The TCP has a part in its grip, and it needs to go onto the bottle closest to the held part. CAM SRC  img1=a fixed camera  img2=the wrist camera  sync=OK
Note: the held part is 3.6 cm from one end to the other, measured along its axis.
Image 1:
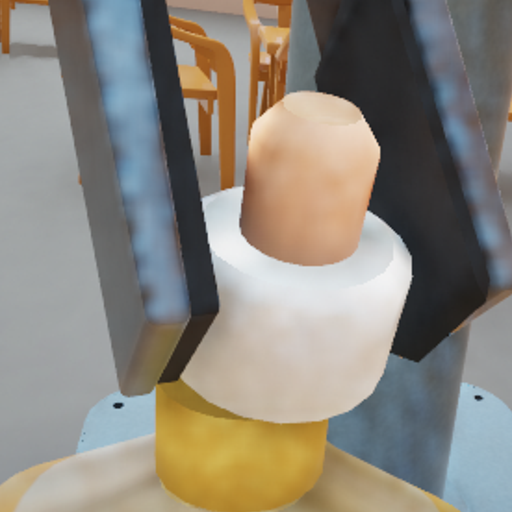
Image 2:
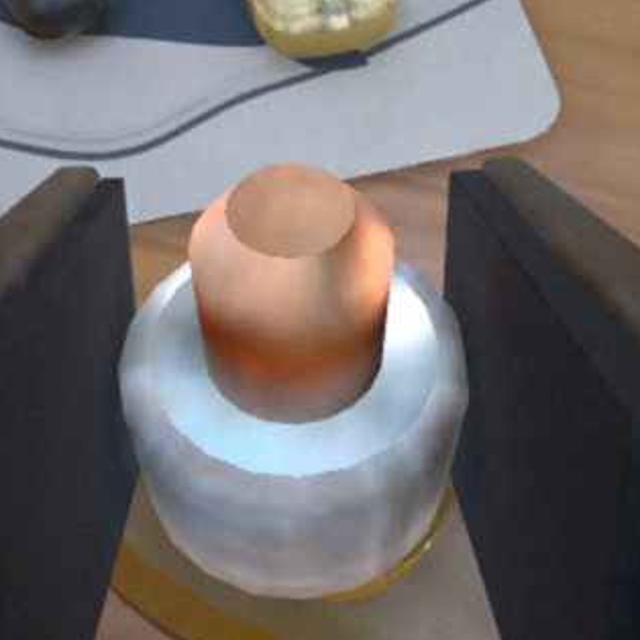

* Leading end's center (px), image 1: (279,342)
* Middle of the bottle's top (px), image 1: (246,369)
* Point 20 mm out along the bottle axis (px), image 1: (254,238)
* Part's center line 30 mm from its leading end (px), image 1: (313,155)
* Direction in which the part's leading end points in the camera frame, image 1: [-0.21, 0.81, 0.55]
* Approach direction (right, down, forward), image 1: [-0.12, 0.92, 0.38]
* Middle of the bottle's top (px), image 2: (339,463)
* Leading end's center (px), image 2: (296,454)
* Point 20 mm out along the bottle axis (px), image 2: (346,401)
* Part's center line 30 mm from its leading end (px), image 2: (291,265)
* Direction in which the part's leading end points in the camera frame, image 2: [0.02, 0.56, 0.83]
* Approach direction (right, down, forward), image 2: [0.02, 0.36, 0.93]
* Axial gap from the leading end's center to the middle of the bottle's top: 3.8 mm
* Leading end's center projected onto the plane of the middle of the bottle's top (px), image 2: (296,464)
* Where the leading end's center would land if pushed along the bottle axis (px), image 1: (277,365)
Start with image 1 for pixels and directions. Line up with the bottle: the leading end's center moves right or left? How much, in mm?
Left, 4.3 mm
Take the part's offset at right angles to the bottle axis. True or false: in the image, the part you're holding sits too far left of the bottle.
False
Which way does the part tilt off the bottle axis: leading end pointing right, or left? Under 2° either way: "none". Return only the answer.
Left
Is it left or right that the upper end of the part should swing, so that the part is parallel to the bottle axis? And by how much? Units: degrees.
Left, 4°
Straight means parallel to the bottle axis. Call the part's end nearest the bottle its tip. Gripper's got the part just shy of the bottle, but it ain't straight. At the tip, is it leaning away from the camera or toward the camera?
Away
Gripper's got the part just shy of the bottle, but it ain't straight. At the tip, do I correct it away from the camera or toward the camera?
Toward
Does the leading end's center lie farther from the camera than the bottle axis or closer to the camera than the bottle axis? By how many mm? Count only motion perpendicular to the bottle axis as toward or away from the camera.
Farther, 1.6 mm
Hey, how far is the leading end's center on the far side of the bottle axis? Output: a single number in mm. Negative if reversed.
1.6
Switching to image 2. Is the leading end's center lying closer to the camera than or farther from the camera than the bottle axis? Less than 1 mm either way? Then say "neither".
neither
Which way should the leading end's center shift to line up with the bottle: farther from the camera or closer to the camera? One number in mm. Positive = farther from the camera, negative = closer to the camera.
0.3
